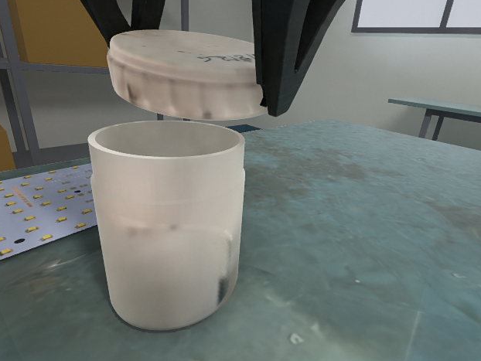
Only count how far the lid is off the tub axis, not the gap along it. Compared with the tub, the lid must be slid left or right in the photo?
Left
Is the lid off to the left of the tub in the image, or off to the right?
It's off to the right.
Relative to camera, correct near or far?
Near
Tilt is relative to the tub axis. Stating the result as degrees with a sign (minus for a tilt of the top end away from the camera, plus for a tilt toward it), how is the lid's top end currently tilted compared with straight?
+13°
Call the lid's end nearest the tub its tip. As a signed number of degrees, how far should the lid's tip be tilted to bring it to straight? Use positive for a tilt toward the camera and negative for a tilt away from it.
+13°
